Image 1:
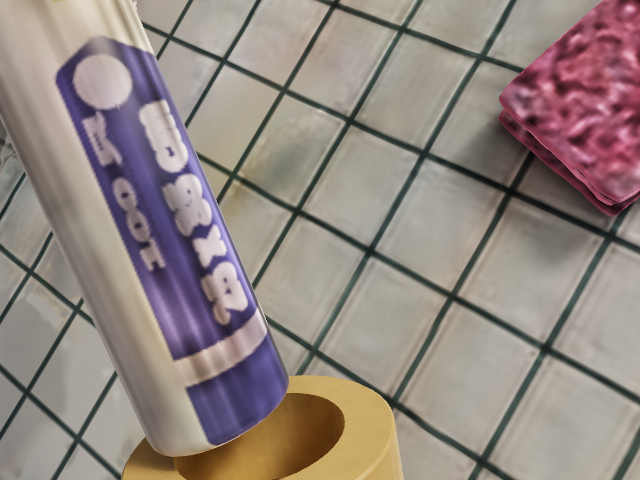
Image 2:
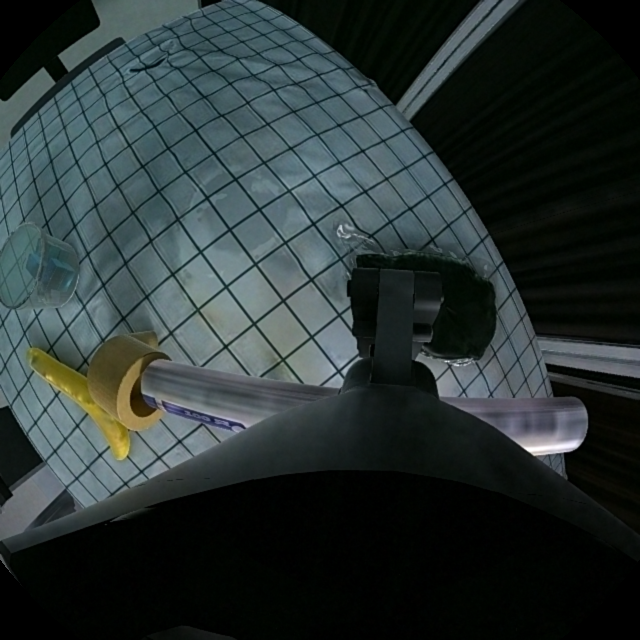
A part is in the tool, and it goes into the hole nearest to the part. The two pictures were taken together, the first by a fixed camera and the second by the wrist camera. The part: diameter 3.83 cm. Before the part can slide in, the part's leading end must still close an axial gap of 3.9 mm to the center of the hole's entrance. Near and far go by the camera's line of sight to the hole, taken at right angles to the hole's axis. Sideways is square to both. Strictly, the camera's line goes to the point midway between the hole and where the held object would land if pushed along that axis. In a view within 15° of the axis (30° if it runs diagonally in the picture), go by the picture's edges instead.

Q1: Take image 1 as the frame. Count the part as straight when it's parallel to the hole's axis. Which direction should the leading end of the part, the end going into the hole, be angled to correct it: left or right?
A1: left
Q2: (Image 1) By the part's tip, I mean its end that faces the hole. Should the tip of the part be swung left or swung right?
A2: It should be swung left.
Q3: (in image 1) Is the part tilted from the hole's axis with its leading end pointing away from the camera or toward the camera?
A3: Toward
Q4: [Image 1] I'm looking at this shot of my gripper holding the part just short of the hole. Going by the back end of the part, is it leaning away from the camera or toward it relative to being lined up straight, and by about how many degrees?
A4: Away from the camera, 4°
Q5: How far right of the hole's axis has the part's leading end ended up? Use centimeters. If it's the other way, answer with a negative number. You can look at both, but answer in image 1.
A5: -0.8
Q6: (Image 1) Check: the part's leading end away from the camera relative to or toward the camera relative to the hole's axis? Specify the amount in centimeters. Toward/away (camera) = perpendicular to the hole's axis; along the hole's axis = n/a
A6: Away, 0.7 cm
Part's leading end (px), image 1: (225, 415)
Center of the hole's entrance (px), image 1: (260, 433)
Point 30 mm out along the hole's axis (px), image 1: (238, 320)
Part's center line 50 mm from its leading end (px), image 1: (148, 238)
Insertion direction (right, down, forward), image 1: [0.16, 0.98, 0.15]
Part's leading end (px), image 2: (156, 382)
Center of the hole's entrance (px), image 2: (149, 392)
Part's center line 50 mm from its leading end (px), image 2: (207, 396)
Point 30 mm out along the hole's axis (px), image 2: (177, 409)
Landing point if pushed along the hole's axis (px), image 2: (153, 381)
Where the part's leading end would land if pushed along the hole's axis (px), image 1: (228, 429)
